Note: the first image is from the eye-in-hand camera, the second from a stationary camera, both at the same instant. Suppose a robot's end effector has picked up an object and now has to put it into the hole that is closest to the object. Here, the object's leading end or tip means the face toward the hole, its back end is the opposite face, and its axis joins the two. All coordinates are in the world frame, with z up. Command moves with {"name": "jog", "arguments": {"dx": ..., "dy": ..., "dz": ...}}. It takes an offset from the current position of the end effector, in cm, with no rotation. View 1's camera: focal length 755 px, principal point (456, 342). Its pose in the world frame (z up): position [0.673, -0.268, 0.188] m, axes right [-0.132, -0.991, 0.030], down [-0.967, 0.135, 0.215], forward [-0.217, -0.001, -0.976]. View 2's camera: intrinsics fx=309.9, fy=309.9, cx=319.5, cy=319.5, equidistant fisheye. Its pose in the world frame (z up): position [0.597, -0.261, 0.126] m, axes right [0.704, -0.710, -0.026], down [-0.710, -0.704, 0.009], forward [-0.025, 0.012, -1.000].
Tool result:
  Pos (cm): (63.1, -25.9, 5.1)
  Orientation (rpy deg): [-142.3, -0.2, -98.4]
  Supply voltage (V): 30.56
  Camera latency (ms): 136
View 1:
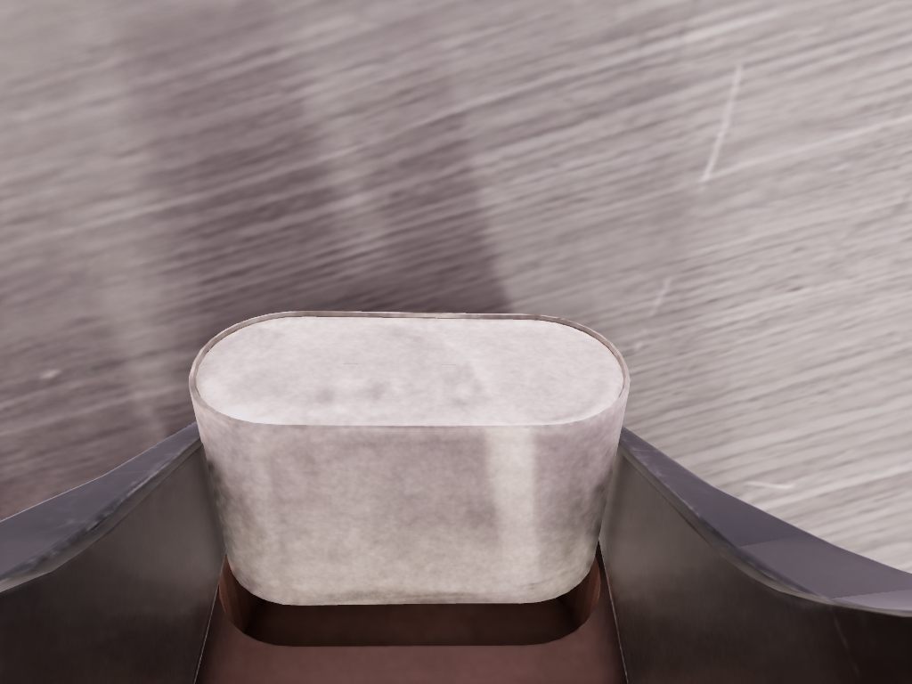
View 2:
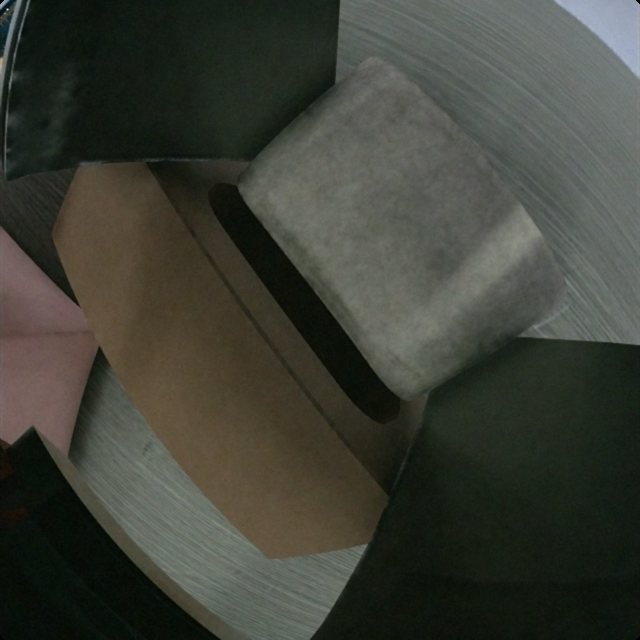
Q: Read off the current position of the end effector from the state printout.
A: (63.1, -25.9, 5.1)

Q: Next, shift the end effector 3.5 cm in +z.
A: {"name": "jog", "arguments": {"dx": 0.0, "dy": 0.0, "dz": 3.5}}

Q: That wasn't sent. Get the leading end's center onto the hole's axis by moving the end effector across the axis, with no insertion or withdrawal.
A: {"name": "jog", "arguments": {"dx": -0.1, "dy": 0.0, "dz": 0.3}}
